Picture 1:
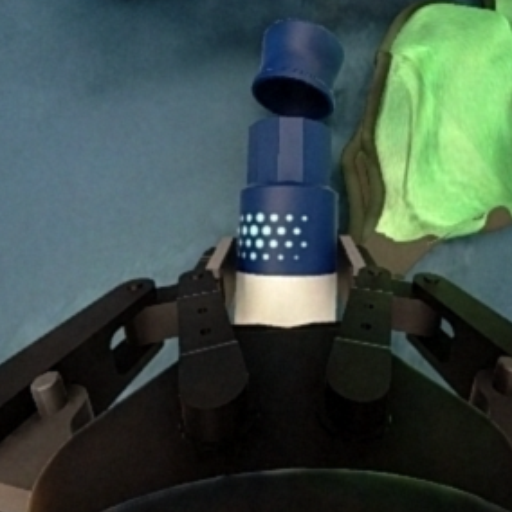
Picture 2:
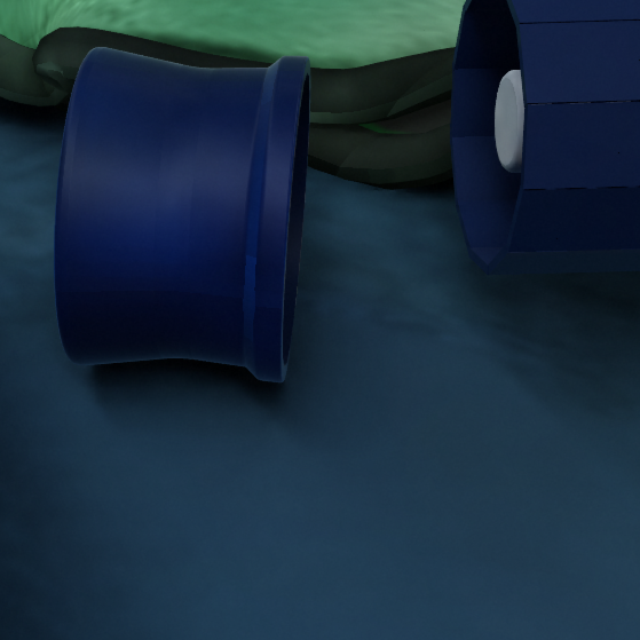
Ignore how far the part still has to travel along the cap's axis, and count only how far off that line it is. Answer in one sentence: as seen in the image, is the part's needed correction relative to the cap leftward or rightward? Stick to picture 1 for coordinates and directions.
Its needed correction is leftward.
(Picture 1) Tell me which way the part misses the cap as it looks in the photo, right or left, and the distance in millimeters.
Right, 2.2 millimeters
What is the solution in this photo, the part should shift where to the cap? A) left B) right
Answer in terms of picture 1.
A
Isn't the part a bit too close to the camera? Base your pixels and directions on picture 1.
Yes
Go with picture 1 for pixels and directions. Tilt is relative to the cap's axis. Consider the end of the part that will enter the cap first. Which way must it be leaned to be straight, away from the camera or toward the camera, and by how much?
Away from the camera, 2°
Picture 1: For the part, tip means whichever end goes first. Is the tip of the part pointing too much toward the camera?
Yes
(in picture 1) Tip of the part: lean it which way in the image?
Right
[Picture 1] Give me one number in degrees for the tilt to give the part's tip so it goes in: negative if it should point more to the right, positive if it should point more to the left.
-11°
